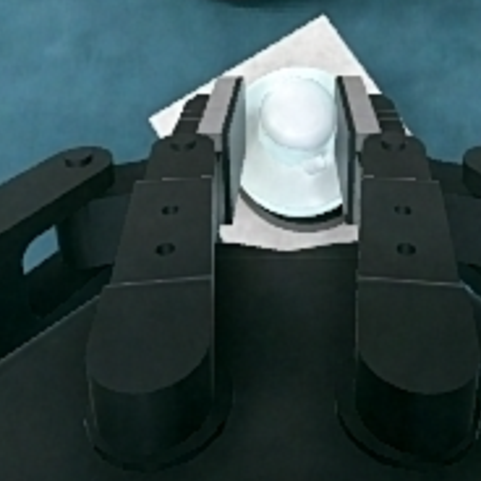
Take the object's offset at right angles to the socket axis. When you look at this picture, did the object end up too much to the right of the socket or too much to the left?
left

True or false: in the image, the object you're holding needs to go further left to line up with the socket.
False

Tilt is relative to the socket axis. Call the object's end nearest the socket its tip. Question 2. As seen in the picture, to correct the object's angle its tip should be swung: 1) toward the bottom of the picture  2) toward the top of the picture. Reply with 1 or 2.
2

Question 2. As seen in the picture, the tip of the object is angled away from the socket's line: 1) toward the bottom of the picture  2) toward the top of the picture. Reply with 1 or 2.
1

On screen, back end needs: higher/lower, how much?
Lower, 3°

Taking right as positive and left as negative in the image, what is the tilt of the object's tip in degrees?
6°

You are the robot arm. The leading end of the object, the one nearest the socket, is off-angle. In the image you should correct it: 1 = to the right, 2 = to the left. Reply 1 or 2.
2

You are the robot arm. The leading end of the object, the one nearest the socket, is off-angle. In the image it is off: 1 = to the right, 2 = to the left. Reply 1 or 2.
1
